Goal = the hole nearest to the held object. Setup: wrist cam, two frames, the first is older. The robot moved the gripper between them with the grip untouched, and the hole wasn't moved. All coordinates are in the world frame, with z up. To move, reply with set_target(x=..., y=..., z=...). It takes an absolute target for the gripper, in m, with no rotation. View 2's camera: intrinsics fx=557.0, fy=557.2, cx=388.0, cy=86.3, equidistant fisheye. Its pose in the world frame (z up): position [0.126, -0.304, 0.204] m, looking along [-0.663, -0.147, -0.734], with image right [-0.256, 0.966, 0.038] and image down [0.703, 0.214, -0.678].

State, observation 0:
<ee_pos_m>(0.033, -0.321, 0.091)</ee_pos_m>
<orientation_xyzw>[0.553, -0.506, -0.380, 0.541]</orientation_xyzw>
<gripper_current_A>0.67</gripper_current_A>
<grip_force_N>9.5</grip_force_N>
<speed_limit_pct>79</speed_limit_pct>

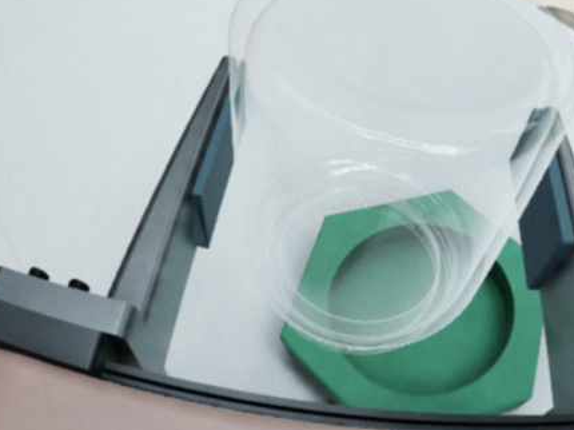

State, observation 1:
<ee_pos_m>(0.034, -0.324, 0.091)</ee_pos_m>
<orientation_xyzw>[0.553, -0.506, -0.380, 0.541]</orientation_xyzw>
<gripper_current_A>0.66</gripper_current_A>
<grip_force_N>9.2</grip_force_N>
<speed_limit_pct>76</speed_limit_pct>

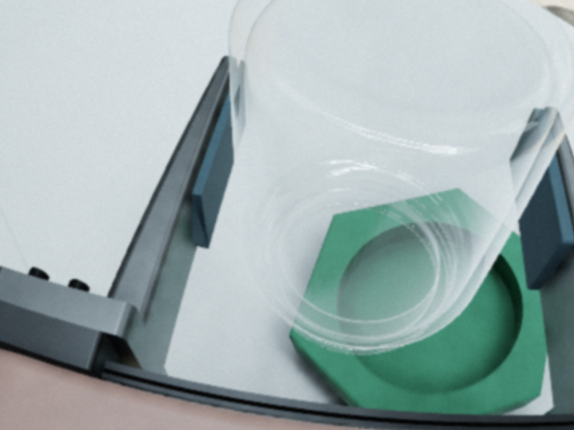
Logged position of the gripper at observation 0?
(0.033, -0.321, 0.091)

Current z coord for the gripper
0.091 m
